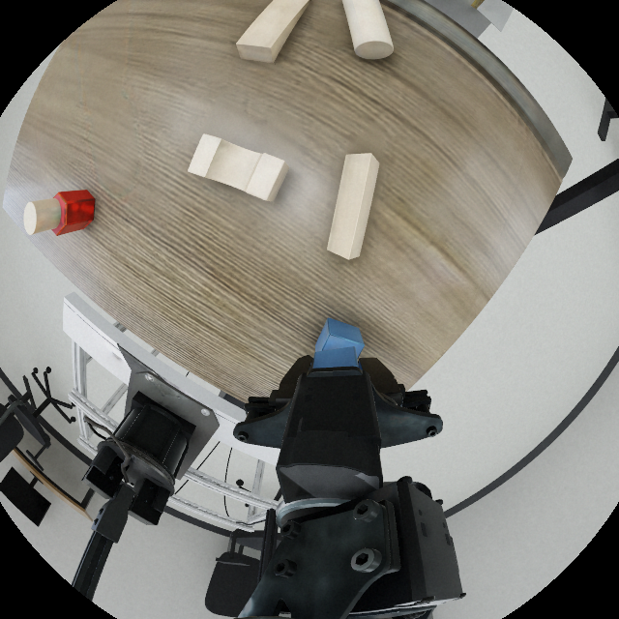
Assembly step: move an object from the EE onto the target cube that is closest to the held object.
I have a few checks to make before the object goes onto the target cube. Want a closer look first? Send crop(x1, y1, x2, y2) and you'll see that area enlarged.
crop(280, 320, 390, 430)
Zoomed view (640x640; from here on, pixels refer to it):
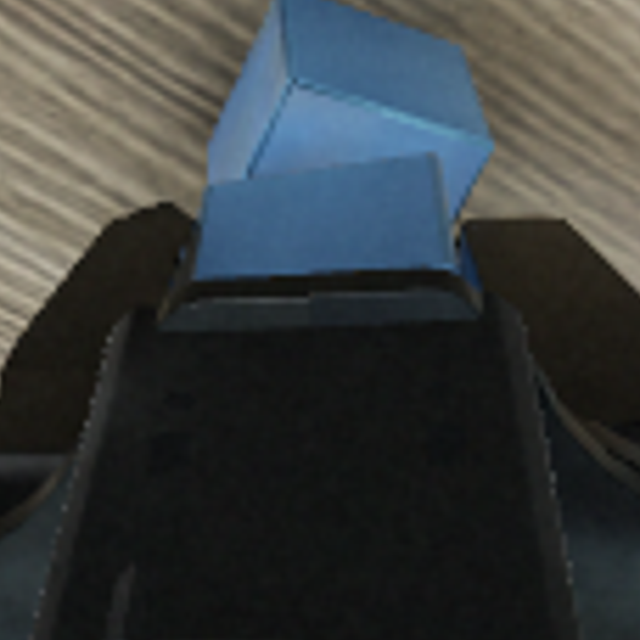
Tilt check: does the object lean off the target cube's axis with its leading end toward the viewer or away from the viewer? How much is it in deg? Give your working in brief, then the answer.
Leading end at (337, 266)
10 mm back along its center line: (337, 307)
If it were straight, that would be at (343, 316)
The difference has a component of 9.2 px toward the viewer
At about 6.57 px/mm, that's 9.2 / 6.57 = 1.4 mm
Its rear end leans asin(1.4 / 10) = 8° that way, so its leading end points away from the viewer
Final answer: Away, 8 degrees
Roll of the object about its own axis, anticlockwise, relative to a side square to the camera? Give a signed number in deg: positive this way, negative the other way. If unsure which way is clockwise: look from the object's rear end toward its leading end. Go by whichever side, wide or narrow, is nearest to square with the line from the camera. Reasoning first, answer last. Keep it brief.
Across its leading end, its midline runs from (222, 282) to (454, 249)
Square to the camera, that would run from (220, 267) to (455, 265)
So it's rolled about 9° anticlockwise
Final answer: +9
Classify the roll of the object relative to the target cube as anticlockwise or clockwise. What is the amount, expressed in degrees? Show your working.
Across its leading end, its midline runs from (222, 282) to (454, 249)
Matched to the target cube, that would run from (228, 226) to (444, 305)
So it's rolled about 32° anticlockwise
Final answer: Anticlockwise, 32 degrees
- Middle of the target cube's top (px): (349, 204)
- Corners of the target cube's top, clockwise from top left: (288, 76), (500, 145), (403, 319), (202, 260)
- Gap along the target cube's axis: 14.1 mm
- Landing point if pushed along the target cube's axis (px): (329, 204)
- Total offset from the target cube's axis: 2.6 mm
